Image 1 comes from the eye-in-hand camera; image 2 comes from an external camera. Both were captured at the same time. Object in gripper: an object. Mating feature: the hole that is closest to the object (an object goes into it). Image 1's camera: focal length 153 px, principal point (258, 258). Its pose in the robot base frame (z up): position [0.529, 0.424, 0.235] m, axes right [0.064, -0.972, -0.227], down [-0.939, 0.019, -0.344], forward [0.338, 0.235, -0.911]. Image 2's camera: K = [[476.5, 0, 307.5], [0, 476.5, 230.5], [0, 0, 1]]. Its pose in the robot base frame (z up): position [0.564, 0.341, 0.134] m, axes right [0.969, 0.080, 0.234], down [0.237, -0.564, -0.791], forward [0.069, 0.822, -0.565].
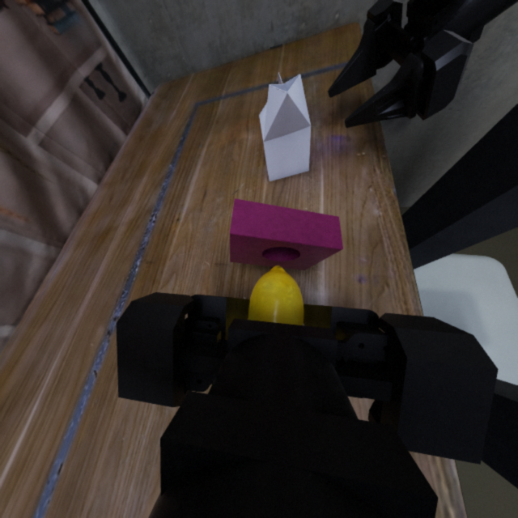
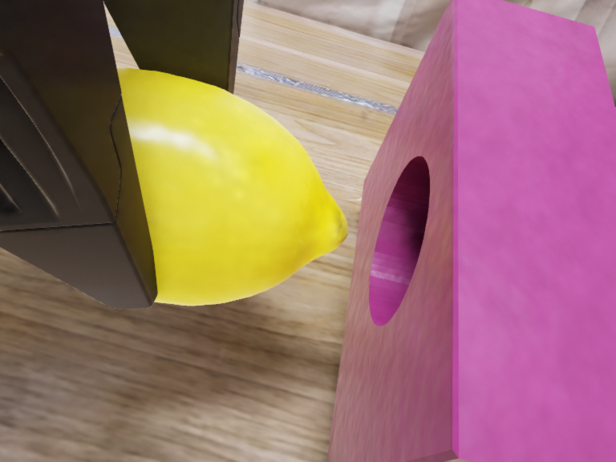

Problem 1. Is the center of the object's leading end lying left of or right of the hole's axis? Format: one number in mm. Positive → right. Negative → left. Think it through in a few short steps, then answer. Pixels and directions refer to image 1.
Leading end at (277, 265), hole at (280, 254)
Gap along the axis ≈ 11.6 mm
Pushed straight in, it lands at (278, 256)
Its miss has a component of 2.6 px left
Scale that way ≈ 0.85 px/mm
Offset = 2.6 / 0.85 = 3.1 mm
Answer: -3.1

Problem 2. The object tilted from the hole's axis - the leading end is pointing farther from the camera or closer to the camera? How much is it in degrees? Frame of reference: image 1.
Closer, 2°

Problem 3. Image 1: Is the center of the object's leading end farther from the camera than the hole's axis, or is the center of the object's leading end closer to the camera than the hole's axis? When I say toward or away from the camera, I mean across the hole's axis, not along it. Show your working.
Image 1: leading end at (277, 265), hole at (280, 254)
Image 2: leading end at (348, 233), hole at (395, 240)
Let g be the gap along the axis, d the offset away from image 1's camera, and s the offset to the right in image 1
s ≈ -3.1 mm
In image 1 it looks 12.3 mm out along the axis: 0.93 g + 0.37 d = 12.3
In image 2 it looks 1.2 mm across the axis (down is positive): 0.77 d + 0.64 s = 1.2
Solving: g = 11.6 mm, d = 4.1 mm
Answer: Farther

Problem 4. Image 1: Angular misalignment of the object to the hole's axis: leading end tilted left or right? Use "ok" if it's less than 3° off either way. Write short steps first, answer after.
Leading end at (277, 265)
50 mm back along its center line: (275, 310)
If it were straight, that would be at (276, 310)
The difference has a component of 1.2 px left
At about 0.95 px/mm, that's 1.2 / 0.95 = 1.3 mm
Its rear end leans asin(1.3 / 50) = 1° that way, so its leading end points right
Answer: ok
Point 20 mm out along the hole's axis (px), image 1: (280, 271)
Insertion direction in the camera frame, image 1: [0.06, -0.94, 0.34]
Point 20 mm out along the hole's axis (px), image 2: (320, 222)
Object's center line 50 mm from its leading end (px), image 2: (163, 189)
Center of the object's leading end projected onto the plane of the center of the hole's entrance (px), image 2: (389, 243)

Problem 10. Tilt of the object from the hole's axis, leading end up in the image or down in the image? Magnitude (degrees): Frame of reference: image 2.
0°
